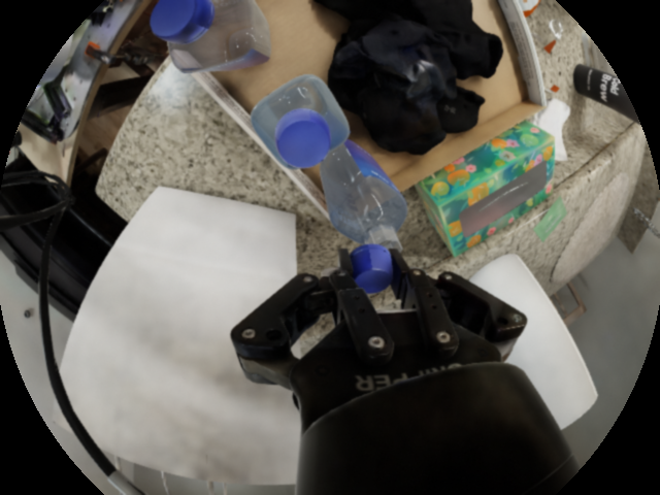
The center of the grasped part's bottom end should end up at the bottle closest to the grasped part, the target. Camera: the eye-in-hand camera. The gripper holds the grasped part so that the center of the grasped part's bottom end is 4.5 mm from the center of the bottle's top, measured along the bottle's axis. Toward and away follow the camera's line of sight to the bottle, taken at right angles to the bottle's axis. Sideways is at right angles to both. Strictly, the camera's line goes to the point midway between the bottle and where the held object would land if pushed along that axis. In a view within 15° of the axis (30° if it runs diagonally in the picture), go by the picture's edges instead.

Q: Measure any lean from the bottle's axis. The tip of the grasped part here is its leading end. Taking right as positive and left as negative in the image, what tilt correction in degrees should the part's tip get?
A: -5°
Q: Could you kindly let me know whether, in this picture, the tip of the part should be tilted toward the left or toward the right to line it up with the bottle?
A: The tip should be tilted toward the left.
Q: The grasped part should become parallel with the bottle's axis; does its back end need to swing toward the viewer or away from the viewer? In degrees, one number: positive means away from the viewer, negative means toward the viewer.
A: 2
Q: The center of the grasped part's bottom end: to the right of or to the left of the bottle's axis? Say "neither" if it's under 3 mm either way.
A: Left
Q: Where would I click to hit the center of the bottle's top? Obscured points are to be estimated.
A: x=386, y=251
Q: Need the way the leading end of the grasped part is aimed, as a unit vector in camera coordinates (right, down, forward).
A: [0.00, -0.68, 0.74]
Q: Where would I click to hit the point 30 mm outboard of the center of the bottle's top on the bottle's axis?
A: x=398, y=282
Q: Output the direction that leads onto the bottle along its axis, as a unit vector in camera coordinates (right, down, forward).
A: [-0.10, -0.67, 0.73]
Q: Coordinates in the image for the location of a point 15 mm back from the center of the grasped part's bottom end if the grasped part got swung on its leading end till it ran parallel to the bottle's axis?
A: x=373, y=274
